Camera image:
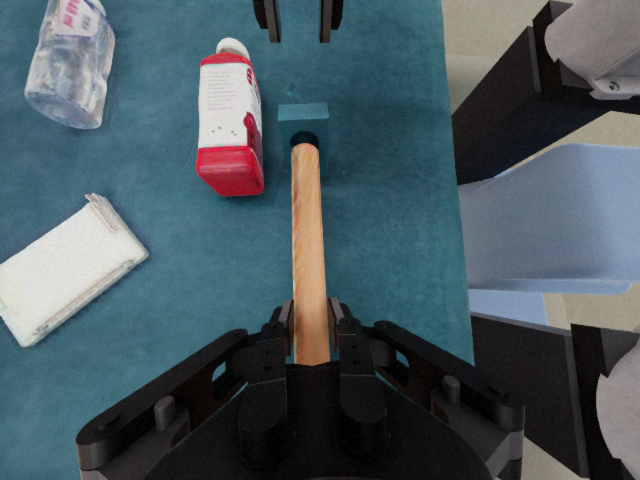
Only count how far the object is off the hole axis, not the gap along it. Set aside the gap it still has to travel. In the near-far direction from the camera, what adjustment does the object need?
Move it farther from the camera.

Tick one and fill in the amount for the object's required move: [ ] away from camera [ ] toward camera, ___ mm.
Away from camera, 1.7 mm

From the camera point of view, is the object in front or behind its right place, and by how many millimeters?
In front, 1.7 mm

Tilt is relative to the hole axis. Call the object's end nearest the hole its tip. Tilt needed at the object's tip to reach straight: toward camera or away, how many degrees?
Away, 12°

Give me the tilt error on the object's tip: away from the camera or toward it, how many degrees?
Toward the camera, 12°
